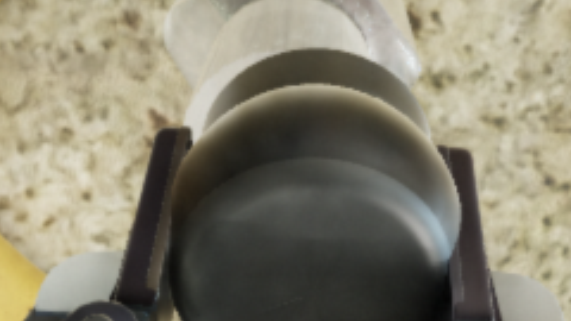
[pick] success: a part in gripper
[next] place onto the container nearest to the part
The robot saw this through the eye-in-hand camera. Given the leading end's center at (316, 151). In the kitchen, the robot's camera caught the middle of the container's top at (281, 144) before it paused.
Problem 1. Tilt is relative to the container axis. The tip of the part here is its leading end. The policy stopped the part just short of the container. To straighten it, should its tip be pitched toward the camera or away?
Its tip should be pitched away from the camera.
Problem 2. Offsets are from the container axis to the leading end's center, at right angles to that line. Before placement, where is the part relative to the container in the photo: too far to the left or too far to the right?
It's too far to the right.
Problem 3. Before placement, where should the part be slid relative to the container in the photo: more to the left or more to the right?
It should be slid more to the left.
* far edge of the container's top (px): (275, 232)
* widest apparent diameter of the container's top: 200 px
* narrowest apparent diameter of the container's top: 181 px
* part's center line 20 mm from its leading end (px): (314, 208)
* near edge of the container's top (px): (288, 49)
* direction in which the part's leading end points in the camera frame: [-0.04, -0.37, 0.93]
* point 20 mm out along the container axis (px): (276, 191)
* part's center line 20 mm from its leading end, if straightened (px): (314, 199)
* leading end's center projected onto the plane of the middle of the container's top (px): (316, 145)
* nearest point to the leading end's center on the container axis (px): (281, 150)
